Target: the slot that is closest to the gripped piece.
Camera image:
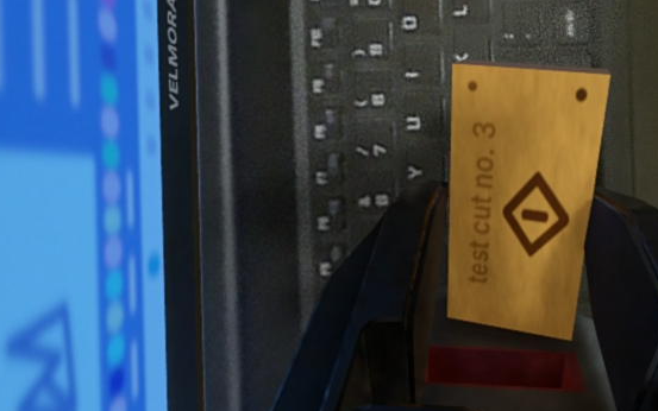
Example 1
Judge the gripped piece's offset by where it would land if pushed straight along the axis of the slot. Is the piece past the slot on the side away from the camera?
Yes
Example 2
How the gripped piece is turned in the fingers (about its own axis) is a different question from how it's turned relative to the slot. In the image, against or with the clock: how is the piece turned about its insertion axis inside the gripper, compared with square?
with the clock
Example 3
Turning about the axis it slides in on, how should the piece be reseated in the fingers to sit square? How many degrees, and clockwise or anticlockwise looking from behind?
11 degrees anticlockwise
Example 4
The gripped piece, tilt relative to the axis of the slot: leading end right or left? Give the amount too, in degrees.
1 degree right
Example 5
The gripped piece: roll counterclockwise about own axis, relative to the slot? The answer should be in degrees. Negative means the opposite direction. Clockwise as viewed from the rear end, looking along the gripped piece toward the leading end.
-11
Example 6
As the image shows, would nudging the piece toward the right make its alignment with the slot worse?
Yes
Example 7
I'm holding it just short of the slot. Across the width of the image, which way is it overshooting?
To the right.
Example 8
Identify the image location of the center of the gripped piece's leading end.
[510, 318]
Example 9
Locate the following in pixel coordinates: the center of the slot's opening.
[498, 367]
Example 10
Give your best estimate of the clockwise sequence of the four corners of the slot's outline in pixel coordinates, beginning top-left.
[428, 347], [566, 354], [574, 389], [422, 381]
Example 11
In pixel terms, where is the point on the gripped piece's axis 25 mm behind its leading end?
[517, 239]
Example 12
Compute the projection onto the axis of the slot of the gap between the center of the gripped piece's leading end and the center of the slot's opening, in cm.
0.3
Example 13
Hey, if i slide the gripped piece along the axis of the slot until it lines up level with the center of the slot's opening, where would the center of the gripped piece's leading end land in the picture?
[509, 328]
